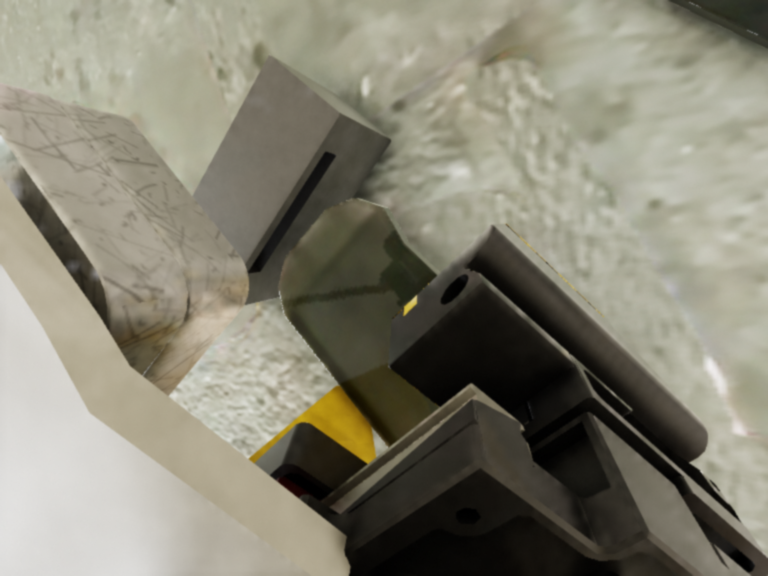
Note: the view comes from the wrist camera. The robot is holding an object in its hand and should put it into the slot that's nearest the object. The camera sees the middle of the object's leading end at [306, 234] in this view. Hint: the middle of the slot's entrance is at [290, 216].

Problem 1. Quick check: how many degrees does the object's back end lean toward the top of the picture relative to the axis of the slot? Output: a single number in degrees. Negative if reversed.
-5
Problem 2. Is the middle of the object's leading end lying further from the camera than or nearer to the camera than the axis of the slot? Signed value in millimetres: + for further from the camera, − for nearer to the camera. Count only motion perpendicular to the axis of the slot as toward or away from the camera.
5.2
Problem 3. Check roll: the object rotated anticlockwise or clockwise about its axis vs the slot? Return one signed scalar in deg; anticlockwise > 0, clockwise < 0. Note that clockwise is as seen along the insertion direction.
1
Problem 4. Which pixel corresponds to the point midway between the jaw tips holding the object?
[406, 346]
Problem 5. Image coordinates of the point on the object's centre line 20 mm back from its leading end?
[341, 273]
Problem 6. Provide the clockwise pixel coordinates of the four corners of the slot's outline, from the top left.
[325, 151], [336, 154], [260, 271], [246, 273]
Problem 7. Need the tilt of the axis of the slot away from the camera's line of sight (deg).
63
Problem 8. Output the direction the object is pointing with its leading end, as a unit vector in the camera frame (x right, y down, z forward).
[-0.65, -0.73, 0.20]
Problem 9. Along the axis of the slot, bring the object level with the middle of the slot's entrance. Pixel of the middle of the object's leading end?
[293, 222]
